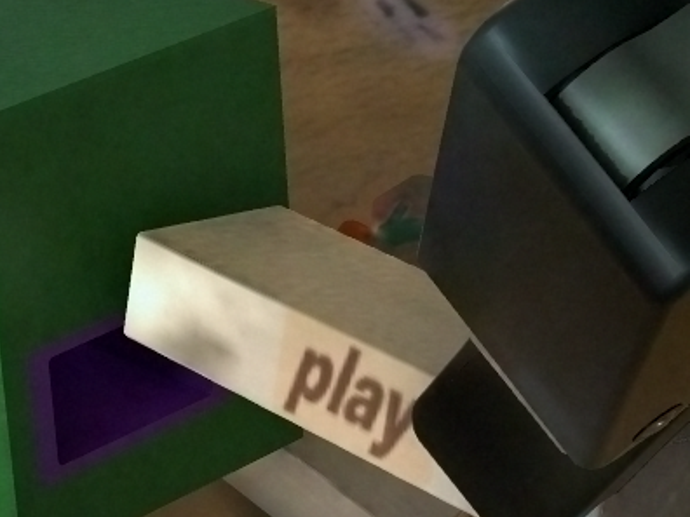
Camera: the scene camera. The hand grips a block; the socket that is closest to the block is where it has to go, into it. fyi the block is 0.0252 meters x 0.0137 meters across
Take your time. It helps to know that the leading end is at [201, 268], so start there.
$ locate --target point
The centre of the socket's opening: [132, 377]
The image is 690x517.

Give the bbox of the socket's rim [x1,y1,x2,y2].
[48, 288, 213, 467]
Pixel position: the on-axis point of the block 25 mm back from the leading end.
[345, 338]
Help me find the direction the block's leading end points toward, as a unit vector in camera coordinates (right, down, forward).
[-0.67, -0.34, 0.66]
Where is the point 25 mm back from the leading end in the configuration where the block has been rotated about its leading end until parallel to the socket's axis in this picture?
[343, 321]
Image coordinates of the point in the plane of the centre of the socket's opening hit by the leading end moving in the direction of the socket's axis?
[154, 250]
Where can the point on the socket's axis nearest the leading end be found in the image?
[179, 396]
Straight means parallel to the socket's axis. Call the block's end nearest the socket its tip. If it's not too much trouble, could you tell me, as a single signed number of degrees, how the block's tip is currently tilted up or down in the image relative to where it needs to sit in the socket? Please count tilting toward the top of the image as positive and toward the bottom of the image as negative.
+4°
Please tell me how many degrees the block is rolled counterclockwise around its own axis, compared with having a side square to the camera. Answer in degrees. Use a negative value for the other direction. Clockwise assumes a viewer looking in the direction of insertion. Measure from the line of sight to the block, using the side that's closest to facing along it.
26
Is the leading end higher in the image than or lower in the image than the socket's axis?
higher
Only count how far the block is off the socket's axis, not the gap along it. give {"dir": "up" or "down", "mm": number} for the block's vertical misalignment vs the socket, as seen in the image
{"dir": "up", "mm": 16}
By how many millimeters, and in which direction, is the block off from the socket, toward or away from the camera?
5 mm toward the camera
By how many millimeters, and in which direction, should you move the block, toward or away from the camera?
5 mm away from the camera
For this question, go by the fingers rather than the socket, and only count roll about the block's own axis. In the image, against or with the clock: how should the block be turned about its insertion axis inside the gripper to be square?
against the clock
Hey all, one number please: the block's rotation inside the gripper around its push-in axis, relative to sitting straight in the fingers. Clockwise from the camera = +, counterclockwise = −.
12°
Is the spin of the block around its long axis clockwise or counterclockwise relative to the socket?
clockwise
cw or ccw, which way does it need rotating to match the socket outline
ccw
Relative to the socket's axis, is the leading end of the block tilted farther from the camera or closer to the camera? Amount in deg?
4° closer
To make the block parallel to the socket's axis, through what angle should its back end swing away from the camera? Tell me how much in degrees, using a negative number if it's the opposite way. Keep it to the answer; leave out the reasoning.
-4
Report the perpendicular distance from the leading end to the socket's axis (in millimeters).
17
